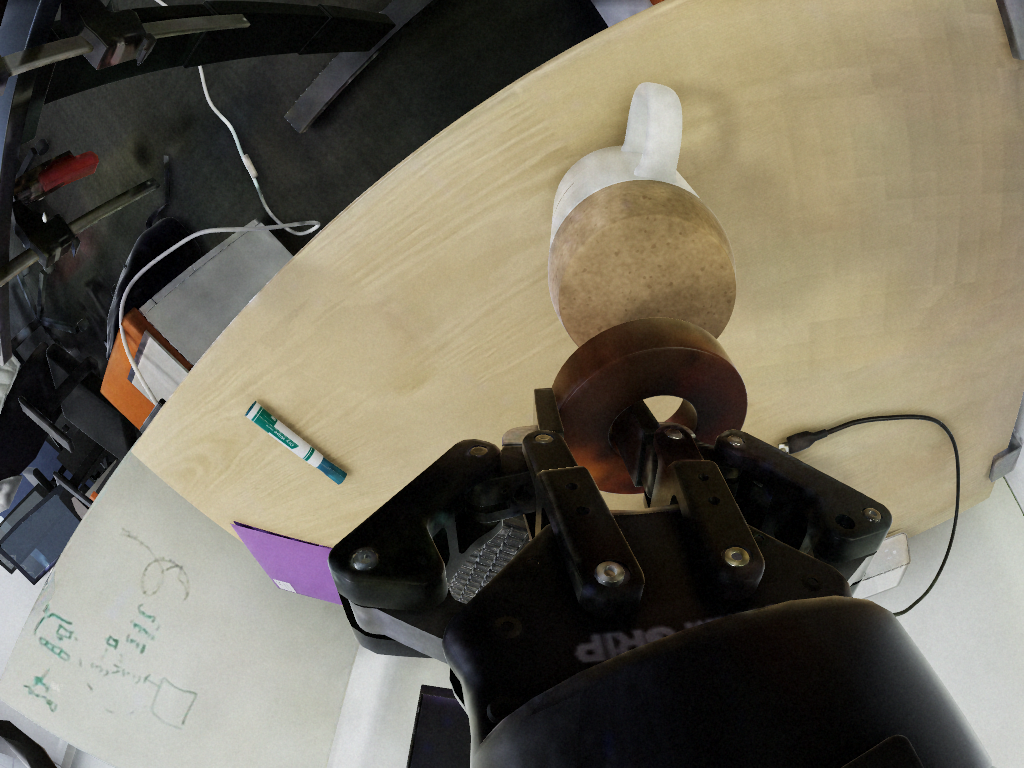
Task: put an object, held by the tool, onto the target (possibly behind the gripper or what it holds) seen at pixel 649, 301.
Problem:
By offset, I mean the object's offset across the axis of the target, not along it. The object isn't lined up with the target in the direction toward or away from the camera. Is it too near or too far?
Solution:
Too far
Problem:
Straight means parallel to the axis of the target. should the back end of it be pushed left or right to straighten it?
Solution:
left
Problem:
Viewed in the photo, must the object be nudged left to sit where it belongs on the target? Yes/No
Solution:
No
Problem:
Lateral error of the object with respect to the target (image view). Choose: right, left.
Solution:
Left
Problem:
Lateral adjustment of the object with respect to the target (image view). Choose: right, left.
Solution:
Right
